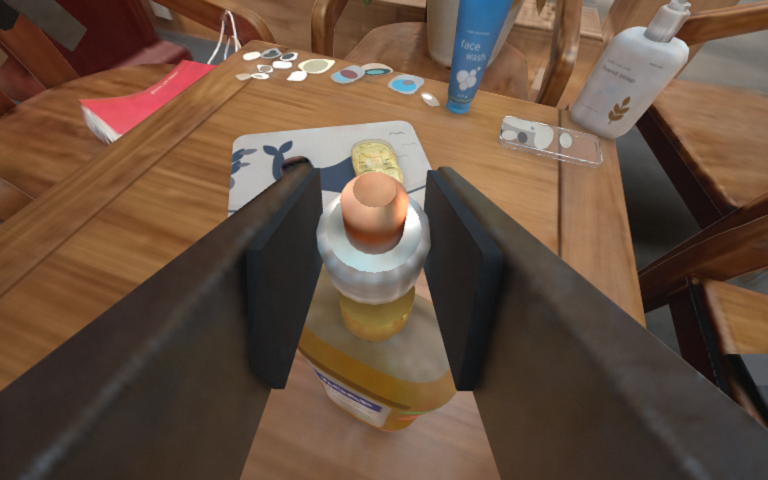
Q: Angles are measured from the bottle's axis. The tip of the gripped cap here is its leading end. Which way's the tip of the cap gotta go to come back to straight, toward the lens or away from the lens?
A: Toward
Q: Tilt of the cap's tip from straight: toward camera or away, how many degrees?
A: Away, 7.8°
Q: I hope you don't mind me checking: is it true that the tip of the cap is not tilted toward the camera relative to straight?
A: Yes
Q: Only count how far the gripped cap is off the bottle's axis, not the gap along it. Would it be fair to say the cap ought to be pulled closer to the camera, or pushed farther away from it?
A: pulled
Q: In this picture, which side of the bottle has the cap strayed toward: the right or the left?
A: It has strayed toward the left.
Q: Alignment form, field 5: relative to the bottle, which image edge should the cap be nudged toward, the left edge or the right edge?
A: Right edge
